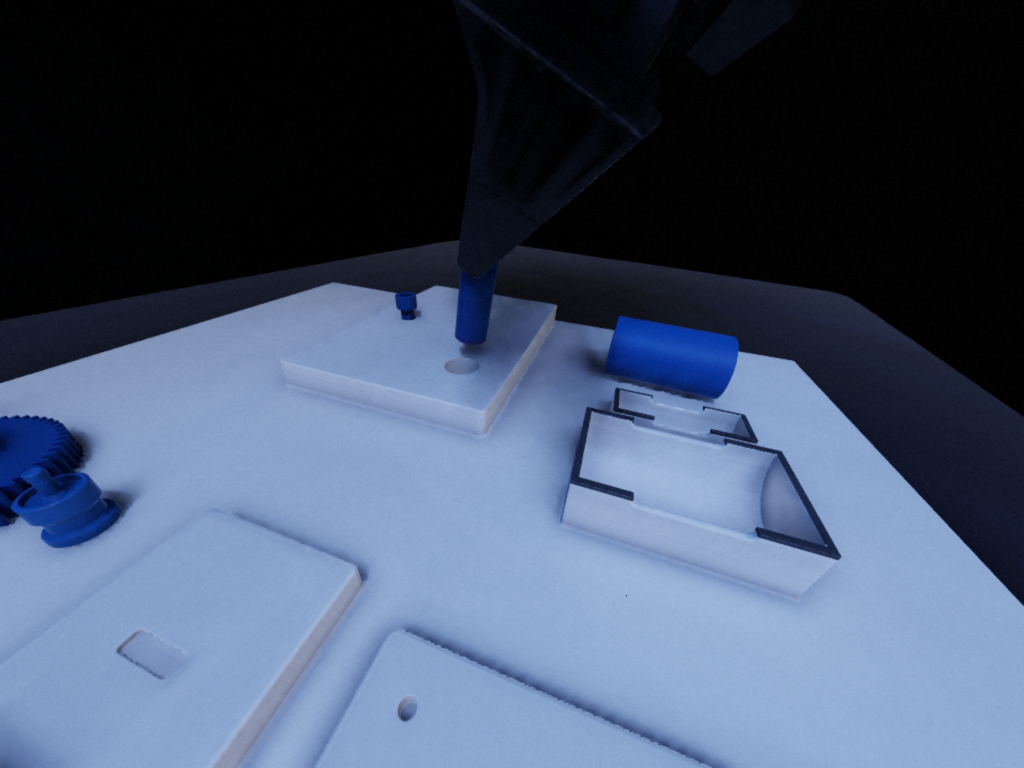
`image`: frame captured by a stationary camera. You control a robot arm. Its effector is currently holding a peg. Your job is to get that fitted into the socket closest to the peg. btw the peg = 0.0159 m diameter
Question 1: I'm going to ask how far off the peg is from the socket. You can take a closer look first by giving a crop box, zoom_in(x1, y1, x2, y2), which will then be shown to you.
zoom_in(400, 260, 540, 400)
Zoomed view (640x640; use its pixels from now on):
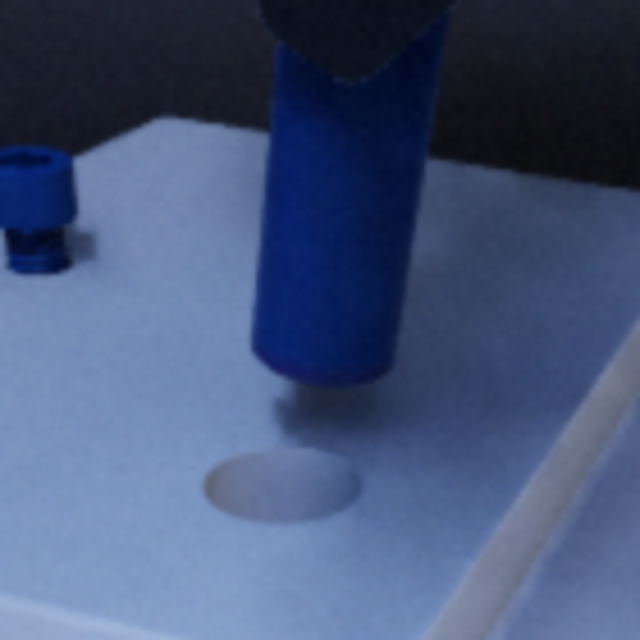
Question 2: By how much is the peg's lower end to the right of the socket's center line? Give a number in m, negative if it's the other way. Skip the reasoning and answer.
0.004
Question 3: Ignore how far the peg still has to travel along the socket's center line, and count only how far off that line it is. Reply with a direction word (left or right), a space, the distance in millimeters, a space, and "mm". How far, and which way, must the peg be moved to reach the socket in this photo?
left 4 mm
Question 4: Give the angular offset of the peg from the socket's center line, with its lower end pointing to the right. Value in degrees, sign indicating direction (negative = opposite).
-6
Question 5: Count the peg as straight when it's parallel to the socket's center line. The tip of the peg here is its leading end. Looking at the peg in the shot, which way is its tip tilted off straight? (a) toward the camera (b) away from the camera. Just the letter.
b
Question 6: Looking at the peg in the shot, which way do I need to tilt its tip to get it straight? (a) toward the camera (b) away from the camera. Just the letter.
a
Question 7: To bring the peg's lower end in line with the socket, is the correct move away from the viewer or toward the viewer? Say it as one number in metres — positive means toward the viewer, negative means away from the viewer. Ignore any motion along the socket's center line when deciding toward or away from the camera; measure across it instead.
0.010
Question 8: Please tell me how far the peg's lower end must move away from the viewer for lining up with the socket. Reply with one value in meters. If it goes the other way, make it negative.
-0.010
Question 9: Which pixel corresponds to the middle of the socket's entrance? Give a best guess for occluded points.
(283, 483)
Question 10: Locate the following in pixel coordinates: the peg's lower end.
(323, 354)
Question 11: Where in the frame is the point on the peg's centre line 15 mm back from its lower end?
(338, 226)
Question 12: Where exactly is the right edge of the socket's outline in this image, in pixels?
(362, 482)
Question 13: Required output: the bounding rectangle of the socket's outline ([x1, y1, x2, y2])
[203, 447, 361, 522]
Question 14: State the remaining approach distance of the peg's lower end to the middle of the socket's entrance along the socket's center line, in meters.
0.011 m
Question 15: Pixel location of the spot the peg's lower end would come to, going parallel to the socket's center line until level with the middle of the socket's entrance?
(323, 440)
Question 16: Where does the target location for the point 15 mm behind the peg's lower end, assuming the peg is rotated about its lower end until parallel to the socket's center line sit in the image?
(322, 221)
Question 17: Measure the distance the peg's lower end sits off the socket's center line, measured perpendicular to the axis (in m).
0.011 m
